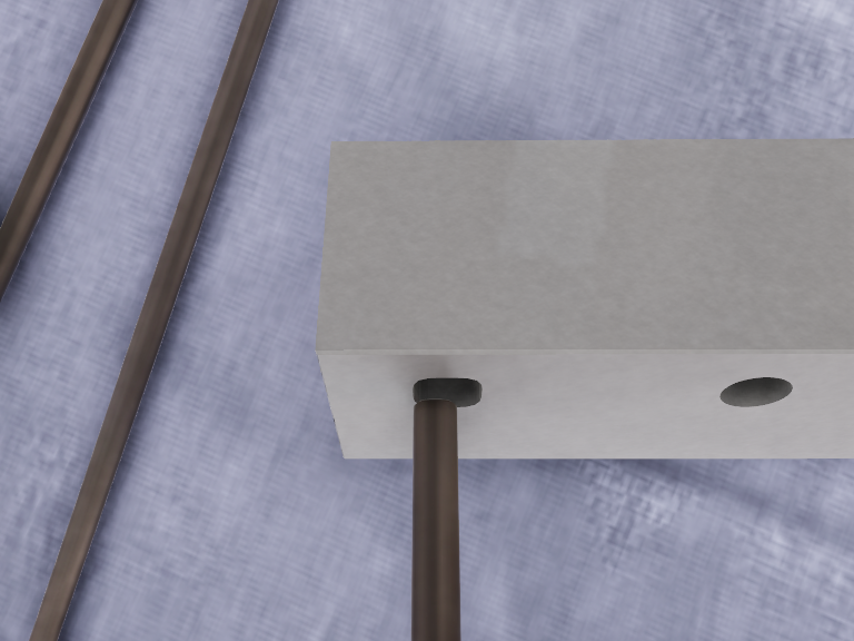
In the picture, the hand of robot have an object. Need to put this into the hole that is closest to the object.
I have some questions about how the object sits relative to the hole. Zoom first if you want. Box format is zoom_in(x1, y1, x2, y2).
zoom_in(250, 341, 550, 641)
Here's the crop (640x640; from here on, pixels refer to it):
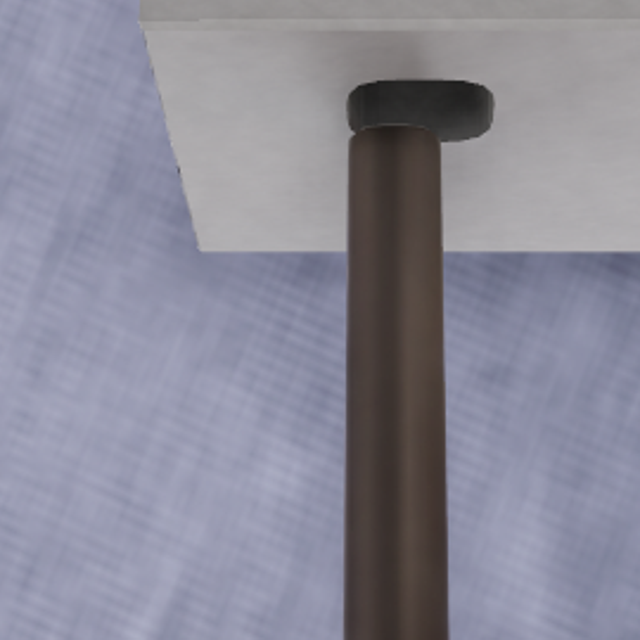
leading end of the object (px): (394, 142)
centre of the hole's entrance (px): (420, 111)
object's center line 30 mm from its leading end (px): (395, 593)
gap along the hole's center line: 1.3 mm
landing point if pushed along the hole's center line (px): (394, 123)
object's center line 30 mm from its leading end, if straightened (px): (394, 600)
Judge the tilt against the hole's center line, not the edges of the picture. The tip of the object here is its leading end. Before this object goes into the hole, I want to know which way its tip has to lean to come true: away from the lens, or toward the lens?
Toward the lens
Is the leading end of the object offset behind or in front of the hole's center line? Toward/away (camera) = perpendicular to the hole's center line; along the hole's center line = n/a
behind
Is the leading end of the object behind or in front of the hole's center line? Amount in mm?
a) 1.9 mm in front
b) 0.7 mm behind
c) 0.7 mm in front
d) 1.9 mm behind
d
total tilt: 4°
